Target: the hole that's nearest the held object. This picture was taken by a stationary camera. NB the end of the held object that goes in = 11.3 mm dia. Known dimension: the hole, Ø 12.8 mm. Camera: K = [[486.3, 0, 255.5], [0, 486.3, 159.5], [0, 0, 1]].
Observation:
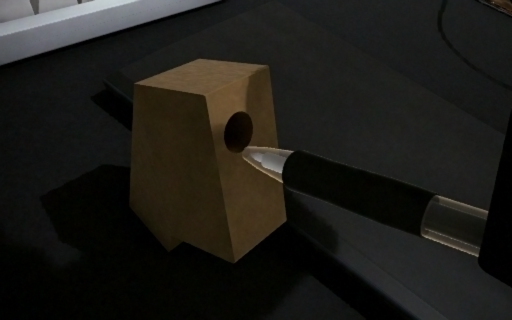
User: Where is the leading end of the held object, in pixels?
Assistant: (246, 152)
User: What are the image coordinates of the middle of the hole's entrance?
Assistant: (238, 132)
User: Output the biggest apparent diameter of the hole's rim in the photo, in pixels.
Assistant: 43 px
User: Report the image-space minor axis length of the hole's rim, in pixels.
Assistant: 28 px
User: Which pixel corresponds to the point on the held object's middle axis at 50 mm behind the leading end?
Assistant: (408, 208)
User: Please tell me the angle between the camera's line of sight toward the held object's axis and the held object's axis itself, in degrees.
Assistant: 53°
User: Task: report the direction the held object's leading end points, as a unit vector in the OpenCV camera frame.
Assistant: [-0.77, -0.27, 0.58]
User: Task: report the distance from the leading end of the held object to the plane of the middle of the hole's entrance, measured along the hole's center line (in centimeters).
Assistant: 0.6 cm
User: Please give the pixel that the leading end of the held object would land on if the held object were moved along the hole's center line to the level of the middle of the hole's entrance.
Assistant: (231, 148)
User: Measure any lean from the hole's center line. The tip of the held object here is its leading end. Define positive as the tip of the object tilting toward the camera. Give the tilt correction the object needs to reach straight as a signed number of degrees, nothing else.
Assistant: -2
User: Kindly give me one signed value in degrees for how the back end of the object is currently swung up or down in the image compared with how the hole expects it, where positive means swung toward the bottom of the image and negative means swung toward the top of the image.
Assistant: +4°
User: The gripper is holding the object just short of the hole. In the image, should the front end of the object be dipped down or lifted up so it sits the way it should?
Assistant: down
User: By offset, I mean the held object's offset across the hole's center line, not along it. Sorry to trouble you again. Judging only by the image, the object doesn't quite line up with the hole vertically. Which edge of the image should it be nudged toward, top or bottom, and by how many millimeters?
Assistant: Top, 5 mm
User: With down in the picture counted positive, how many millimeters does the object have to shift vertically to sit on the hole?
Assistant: -5 mm
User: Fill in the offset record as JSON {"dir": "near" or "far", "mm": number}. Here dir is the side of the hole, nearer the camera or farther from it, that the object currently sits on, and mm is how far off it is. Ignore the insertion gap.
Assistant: {"dir": "near", "mm": 2}
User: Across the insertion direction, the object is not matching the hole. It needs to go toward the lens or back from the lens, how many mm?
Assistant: Back from the lens, 2 mm.
